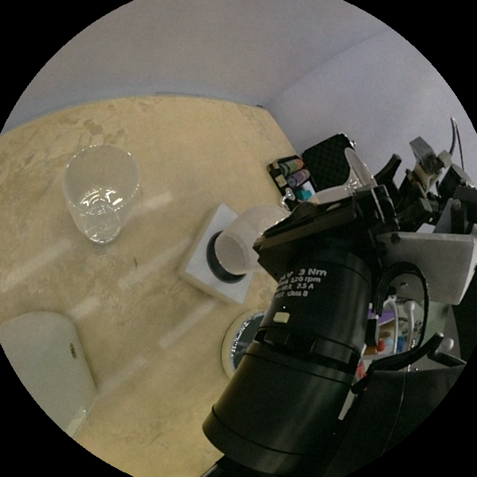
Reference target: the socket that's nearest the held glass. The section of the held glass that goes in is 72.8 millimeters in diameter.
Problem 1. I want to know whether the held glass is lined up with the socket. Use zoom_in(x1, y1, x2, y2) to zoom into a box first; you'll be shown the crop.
zoom_in(130, 110, 420, 400)
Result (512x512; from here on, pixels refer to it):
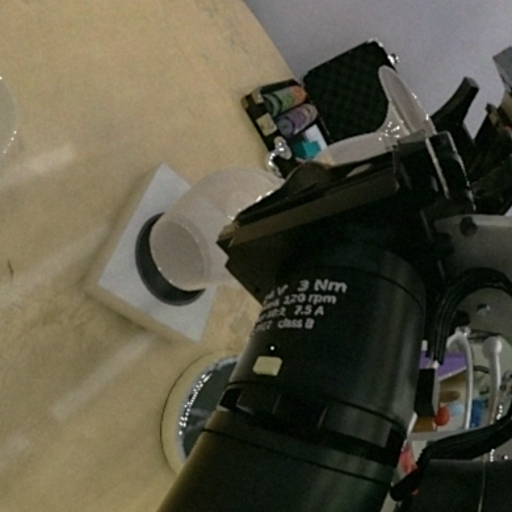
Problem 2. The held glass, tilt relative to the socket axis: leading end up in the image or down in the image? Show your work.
Leading end at [179, 253]
50 mm back along its center line: [227, 226]
If it were straight, that would be at [223, 239]
The difference has a component of 11.1 px up in the image
At about 1.42 px/mm, that's 11.1 / 1.42 = 7.8 mm
Its back end leans asin(7.8 / 50) = 9° that way, so its leading end points down in the image
Answer: down
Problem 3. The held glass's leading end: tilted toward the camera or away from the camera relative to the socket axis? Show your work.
Leading end at [179, 253]
50 mm back along its center line: [227, 226]
If it were straight, that would be at [223, 239]
The difference has a component of 9.3 px away from the camera
At about 0.94 px/mm, that's 9.3 / 0.94 = 9.9 mm
Its back end leans asin(9.9 / 50) = 11° that way, so its leading end points toward the camera
Answer: toward
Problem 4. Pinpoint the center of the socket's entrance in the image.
[176, 258]
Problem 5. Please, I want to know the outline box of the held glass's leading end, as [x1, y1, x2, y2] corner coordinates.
[149, 219, 205, 290]
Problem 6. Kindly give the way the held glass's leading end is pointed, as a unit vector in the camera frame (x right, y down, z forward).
[-0.71, 0.43, 0.56]
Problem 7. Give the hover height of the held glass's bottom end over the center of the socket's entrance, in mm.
9.8 mm
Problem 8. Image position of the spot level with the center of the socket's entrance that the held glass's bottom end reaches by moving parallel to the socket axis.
[172, 256]
